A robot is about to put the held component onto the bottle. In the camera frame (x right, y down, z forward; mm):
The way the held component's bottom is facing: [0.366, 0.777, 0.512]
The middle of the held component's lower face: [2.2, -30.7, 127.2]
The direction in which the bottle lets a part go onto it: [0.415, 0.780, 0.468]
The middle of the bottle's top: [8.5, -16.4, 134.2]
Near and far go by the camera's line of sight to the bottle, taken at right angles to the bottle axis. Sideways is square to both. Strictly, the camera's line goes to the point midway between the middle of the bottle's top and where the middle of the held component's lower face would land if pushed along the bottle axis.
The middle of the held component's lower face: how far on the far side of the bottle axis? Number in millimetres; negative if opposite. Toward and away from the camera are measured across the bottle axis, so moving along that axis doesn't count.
1.3
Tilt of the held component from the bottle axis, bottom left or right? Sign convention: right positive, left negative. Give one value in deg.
-3
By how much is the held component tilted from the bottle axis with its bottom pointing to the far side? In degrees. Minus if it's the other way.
3
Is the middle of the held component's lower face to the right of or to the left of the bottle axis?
Right
